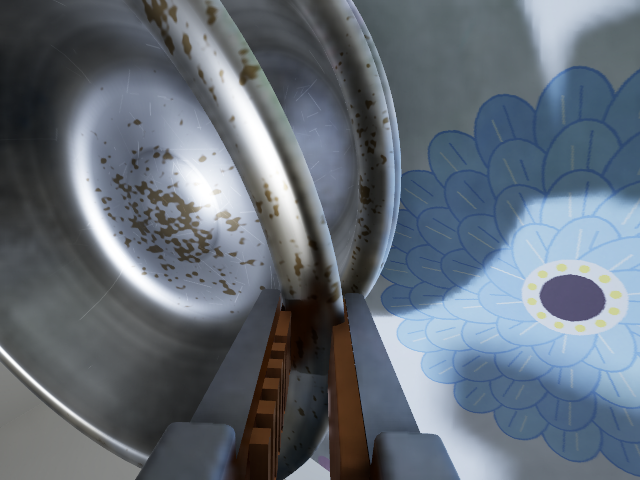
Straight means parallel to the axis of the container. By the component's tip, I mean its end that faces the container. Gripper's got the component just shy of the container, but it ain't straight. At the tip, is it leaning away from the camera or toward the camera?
Away
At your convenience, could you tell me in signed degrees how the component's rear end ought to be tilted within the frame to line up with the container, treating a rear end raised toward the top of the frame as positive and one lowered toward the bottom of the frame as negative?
+5.1°
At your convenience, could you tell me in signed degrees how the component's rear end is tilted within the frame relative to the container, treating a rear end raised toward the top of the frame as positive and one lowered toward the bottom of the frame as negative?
-5.1°
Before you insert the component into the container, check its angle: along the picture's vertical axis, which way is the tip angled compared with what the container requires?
Up
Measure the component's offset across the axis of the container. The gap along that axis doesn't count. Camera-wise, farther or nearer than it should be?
Nearer
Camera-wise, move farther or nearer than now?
Farther
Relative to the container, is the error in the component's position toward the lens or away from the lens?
Toward the lens
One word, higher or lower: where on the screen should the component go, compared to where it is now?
higher
